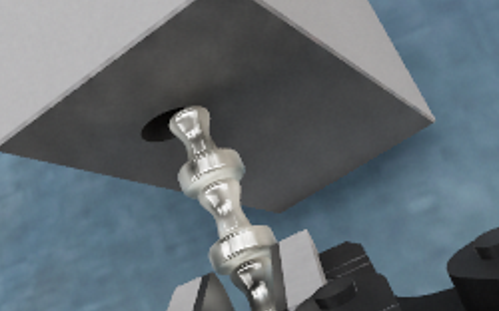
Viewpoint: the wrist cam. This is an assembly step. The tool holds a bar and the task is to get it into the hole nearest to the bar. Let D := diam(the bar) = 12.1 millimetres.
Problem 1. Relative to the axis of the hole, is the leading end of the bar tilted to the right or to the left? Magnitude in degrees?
0°
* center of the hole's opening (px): [171, 125]
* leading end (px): [186, 113]

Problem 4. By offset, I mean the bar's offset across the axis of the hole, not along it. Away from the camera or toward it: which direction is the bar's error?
Toward the camera.
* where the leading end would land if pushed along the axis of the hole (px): [180, 100]
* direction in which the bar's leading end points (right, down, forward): [-0.36, -0.84, 0.40]
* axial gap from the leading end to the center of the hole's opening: 3 mm
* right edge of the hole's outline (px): [200, 112]
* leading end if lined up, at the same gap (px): [176, 137]
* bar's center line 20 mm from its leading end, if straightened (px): [224, 204]
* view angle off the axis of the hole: 64°
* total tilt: 1°
